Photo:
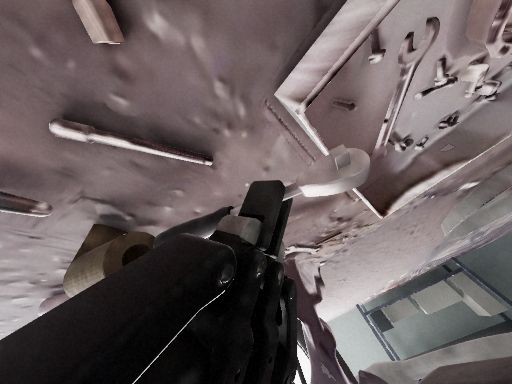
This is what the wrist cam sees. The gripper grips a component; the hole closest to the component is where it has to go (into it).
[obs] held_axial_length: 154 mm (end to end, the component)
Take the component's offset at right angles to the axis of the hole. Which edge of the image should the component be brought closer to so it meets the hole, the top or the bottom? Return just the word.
bottom
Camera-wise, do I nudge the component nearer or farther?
nearer
